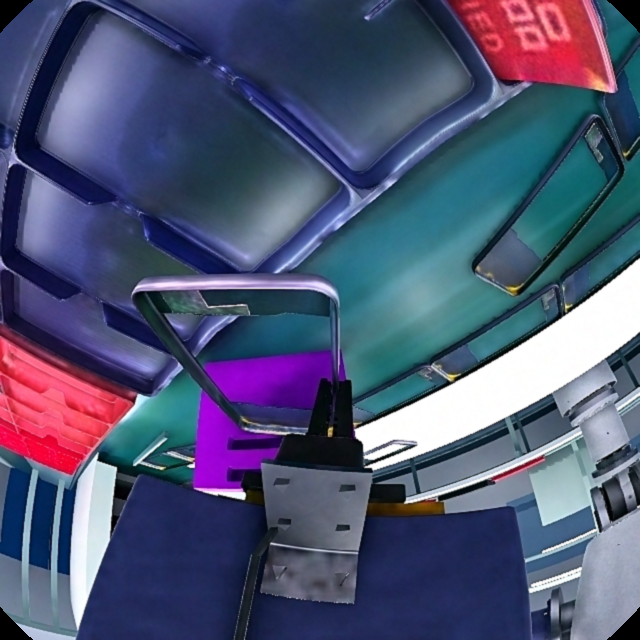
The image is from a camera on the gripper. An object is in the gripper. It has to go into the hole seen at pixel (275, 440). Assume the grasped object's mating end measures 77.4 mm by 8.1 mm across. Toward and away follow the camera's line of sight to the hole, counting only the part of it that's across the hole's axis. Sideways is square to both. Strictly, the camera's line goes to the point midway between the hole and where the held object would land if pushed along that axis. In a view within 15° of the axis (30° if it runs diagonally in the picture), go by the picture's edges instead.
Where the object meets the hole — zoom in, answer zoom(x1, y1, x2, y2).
zoom(150, 200, 450, 500)
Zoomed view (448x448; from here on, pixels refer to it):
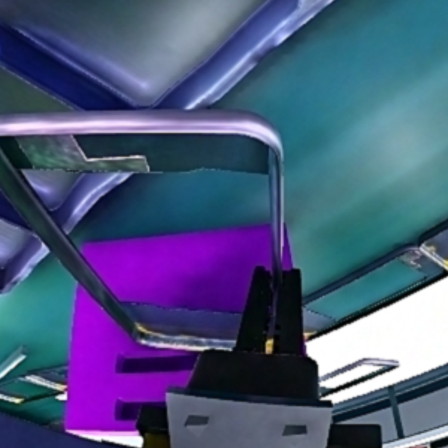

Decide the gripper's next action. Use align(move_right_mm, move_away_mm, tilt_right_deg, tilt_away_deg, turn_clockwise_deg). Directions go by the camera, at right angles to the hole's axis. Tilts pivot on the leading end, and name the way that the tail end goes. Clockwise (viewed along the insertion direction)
align(-13.3, 0.3, 1, 3, -10)

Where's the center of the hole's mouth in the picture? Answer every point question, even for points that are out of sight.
(187,359)

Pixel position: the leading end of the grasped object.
(208,345)

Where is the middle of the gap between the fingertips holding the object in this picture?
(277,283)

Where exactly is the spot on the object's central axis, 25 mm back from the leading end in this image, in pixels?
(200,331)

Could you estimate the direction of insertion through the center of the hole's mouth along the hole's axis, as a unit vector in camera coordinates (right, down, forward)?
[0.06, 0.65, 0.75]

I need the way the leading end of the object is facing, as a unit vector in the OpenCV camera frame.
[0.05, 0.60, 0.79]

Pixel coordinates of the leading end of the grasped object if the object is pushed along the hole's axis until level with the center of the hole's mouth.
(209,348)

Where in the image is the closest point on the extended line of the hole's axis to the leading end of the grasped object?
(185,356)
